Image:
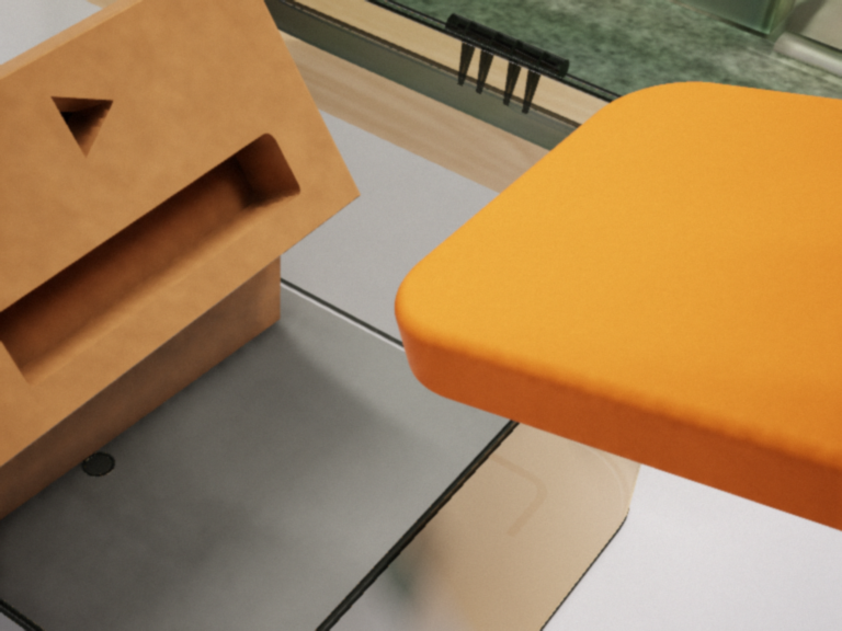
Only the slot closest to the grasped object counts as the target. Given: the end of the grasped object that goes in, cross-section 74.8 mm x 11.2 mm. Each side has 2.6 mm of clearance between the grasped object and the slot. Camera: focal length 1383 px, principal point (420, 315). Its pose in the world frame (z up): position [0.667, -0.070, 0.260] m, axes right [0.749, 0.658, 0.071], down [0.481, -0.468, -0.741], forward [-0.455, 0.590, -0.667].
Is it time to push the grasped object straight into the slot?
No. Tilt the grasped object's tail end 15° up in the image and 7° towards the camera, pivoting on its leading end. Then push it straight in.

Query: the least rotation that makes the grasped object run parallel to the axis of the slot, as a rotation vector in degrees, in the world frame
[1, -17, -1]
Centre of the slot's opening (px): (158, 250)
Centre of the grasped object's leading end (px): (515, 209)
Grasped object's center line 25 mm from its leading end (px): (653, 239)
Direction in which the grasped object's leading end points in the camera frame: [-0.75, -0.22, 0.62]
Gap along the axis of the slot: 106.8 mm
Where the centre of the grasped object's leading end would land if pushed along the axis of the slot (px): (160, 250)
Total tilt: 17°
